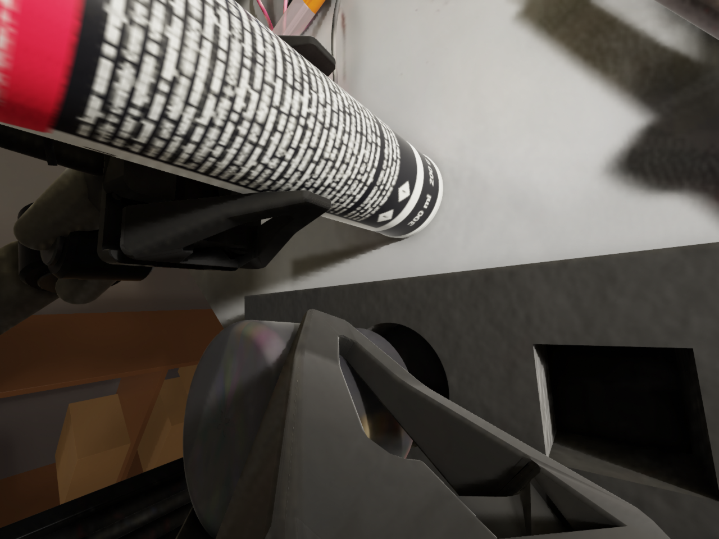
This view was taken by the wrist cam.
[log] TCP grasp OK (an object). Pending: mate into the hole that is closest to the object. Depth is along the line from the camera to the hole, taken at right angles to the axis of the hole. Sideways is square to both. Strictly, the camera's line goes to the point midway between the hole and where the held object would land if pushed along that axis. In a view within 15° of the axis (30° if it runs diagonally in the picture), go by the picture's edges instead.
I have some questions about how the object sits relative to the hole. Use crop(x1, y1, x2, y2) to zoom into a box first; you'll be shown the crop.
crop(110, 189, 460, 539)
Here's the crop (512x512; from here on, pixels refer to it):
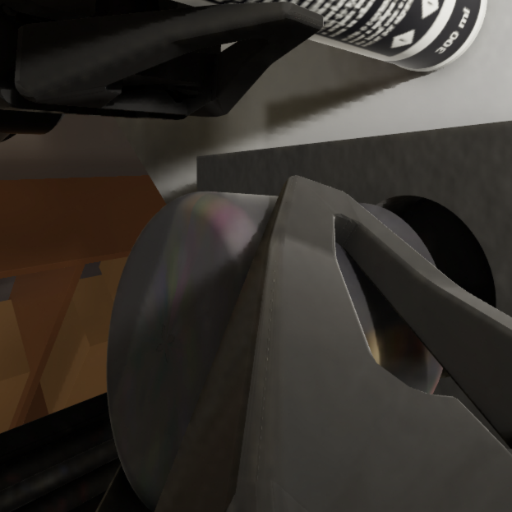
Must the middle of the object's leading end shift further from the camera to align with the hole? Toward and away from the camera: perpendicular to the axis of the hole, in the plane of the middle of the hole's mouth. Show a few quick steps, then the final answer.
Leading end at (355, 309), hole at (411, 283)
Gap along the axis ≈ 31.5 mm
Pushed straight in, it lands at (419, 282)
Its miss has a component of 7.7 px nearer to the camera
Scale that way ≈ 2.62 px/mm
Offset = 7.7 / 2.62 = 2.9 mm
=> Yes
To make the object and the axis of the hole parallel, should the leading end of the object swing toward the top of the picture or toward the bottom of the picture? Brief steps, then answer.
Leading end at (355, 309)
50 mm back along its center line: (168, 342)
If it were straight, that would be at (169, 388)
The difference has a component of 43.7 px toward the top of the picture
At about 6.28 px/mm, that's 43.7 / 6.28 = 7.0 mm
Its tail end leans asin(7.0 / 50) = 8° that way, so its leading end points toward the bottom of the picture
=> Up
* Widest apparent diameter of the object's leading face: 230 px
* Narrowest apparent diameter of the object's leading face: 160 px
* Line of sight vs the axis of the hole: 35 deg
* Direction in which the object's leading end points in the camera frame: [0.64, 0.20, 0.74]
